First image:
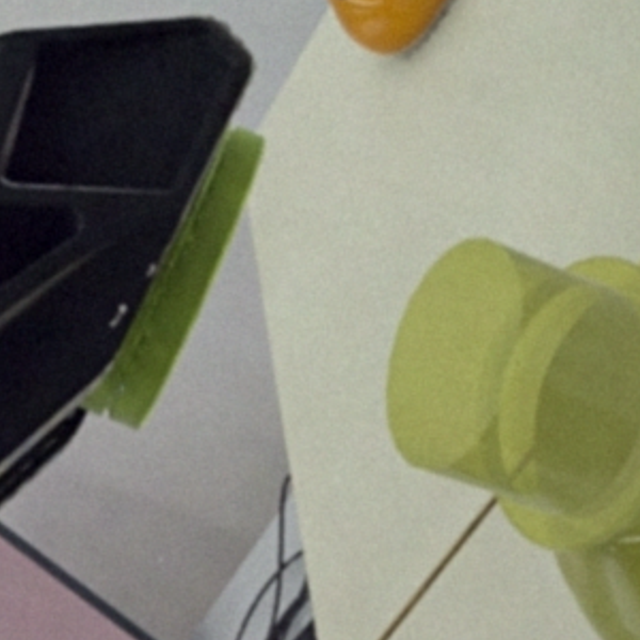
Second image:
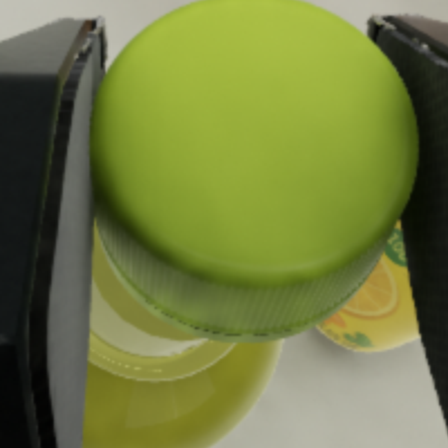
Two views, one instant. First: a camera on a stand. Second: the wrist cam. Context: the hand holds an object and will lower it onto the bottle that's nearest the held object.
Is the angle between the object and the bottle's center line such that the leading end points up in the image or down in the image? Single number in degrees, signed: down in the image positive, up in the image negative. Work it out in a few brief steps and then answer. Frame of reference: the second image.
Leading end at [242, 205]
10 mm back along its center line: [249, 163]
If it were straight, that would be at [274, 177]
The difference has a component of 13.7 px up in the image
At about 10.29 px/mm, that's 13.7 / 10.29 = 1.3 mm
Its back end leans asin(1.3 / 10) = 7° that way, so its leading end points down in the image
So: 7
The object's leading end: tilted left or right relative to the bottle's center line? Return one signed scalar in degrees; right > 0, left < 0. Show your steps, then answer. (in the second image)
Leading end at [242, 205]
10 mm back along its center line: [249, 163]
If it were straight, that would be at [274, 177]
The difference has a component of 23.1 px left
At about 10.35 px/mm, that's 23.1 / 10.35 = 2.2 mm
Its back end leans asin(2.2 / 10) = 13° that way, so its leading end points right
So: 13
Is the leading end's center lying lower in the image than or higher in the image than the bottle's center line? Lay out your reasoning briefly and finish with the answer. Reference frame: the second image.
Leading end at [242, 205], bottle at [181, 247]
Gap along the axis ≈ 27.1 mm
Pushed straight on, it lands at [177, 259]
Its miss has a component of 12.2 px down in the image
Scale that way ≈ 7.67 px/mm
Offset = 12.2 / 7.67 = 1.6 mm
So: Lower
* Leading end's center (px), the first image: [205, 280]
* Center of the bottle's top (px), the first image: [448, 349]
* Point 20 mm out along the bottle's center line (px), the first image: [277, 287]
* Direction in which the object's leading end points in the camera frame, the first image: [0.91, 0.41, 0.05]
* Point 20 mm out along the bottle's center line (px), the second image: [227, 208]
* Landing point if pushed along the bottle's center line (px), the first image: [443, 365]
